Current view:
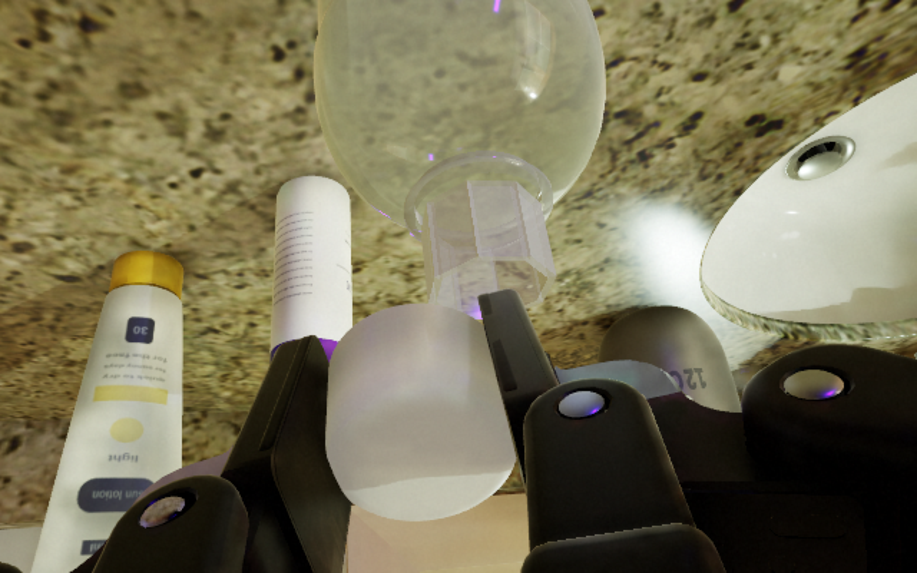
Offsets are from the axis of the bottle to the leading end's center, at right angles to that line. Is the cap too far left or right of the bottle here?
left
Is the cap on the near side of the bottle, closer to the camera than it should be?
Yes
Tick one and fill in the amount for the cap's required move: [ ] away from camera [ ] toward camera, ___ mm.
Away from camera, 1.2 mm
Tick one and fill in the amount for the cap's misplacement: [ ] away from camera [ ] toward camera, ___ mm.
Toward camera, 1.2 mm
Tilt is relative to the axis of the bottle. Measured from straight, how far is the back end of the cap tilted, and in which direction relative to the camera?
24.4°, toward the camera
